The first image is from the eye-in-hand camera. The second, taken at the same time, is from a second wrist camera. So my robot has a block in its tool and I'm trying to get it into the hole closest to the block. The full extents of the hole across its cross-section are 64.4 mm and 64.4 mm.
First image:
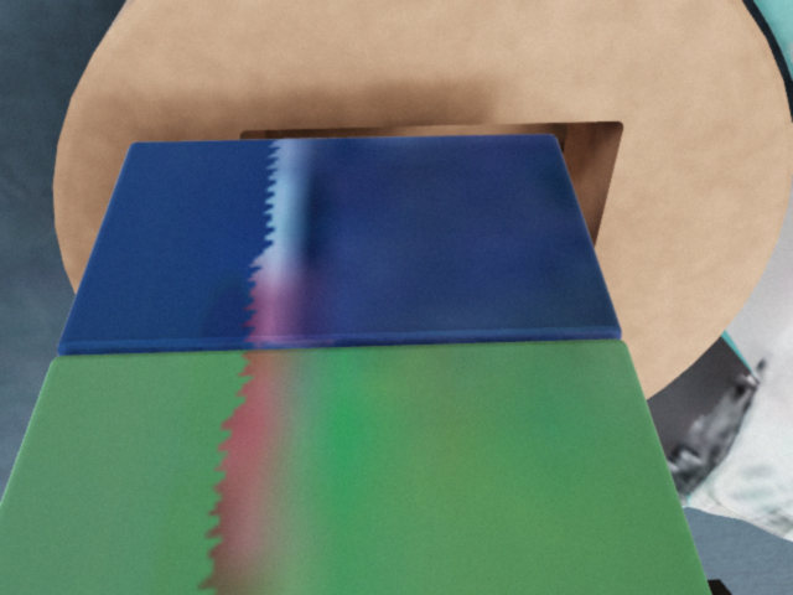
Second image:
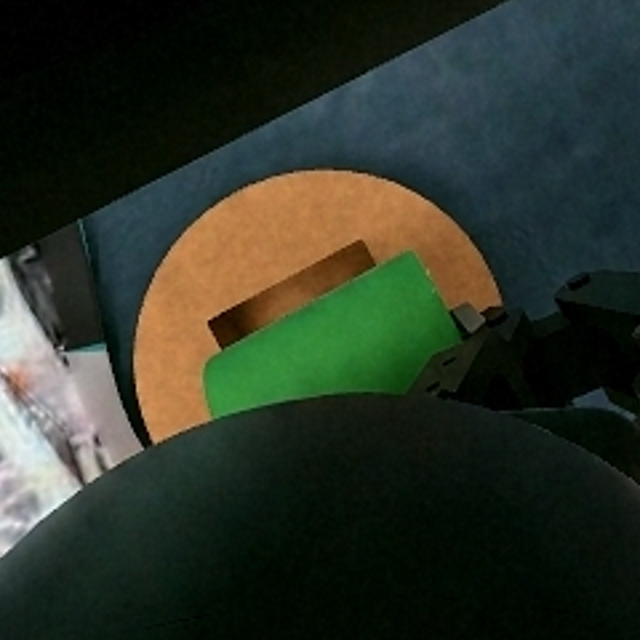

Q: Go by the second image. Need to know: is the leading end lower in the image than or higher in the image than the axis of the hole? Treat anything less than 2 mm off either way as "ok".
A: ok

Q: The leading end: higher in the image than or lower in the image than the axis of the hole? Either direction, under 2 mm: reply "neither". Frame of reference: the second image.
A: neither

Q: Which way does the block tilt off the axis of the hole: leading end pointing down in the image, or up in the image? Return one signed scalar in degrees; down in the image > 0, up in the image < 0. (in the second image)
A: 4.8

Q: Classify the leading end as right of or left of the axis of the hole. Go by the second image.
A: Right

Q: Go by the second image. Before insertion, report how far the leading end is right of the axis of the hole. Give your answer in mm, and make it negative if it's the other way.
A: 17
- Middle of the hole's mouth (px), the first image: (427, 274)
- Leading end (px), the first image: (353, 282)
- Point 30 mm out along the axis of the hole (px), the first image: (444, 391)
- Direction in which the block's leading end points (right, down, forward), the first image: [-0.04, -0.73, 0.68]
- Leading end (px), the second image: (371, 366)
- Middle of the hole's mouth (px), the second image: (325, 355)
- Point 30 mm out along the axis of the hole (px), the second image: (319, 377)
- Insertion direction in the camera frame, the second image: [-0.08, 0.02, 1.00]
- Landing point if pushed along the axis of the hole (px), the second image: (372, 358)
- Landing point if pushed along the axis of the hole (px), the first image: (352, 239)
